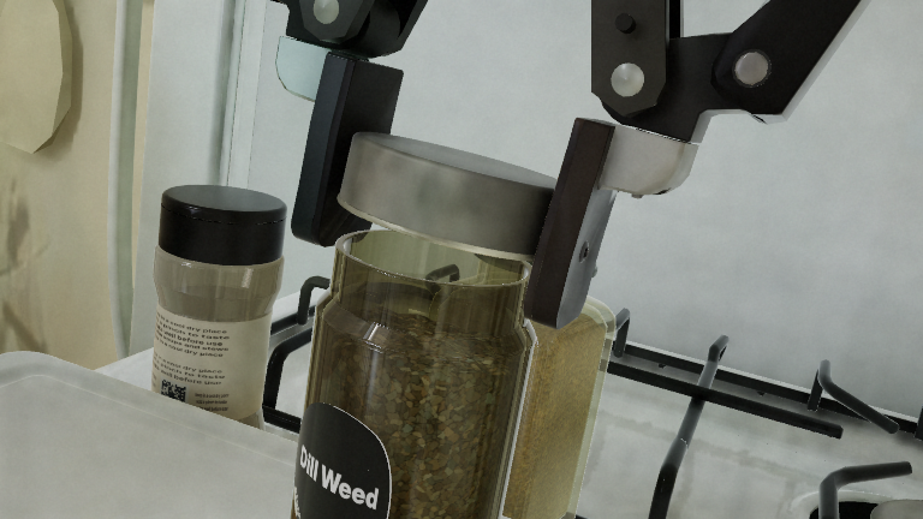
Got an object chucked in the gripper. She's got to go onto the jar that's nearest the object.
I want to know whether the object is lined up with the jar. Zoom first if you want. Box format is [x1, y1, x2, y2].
[260, 0, 630, 370]
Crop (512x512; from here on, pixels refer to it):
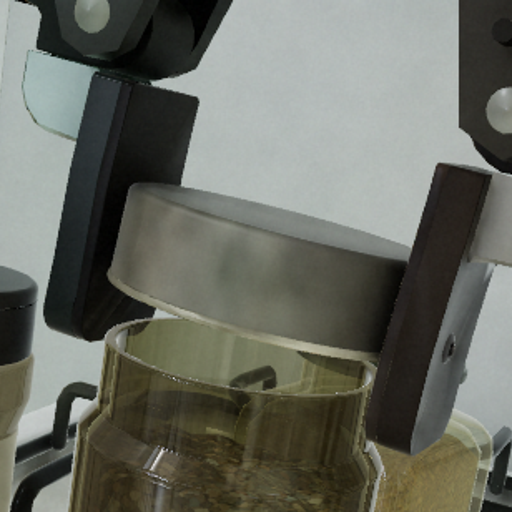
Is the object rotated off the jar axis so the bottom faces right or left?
Left
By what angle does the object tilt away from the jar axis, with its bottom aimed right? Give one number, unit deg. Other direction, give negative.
-5
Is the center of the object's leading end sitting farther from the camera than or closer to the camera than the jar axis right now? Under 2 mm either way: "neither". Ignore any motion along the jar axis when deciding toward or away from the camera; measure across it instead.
Farther
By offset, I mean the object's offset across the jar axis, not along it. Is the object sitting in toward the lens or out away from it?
out
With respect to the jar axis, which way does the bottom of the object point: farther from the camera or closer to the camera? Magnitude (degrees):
Closer, 3 degrees
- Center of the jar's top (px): (245, 353)
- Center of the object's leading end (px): (263, 313)
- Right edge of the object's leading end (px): (417, 352)
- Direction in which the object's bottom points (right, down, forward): [-0.25, 0.95, 0.19]
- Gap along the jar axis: 5.2 mm
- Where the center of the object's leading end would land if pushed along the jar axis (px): (257, 348)
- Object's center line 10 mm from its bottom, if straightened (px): (274, 244)
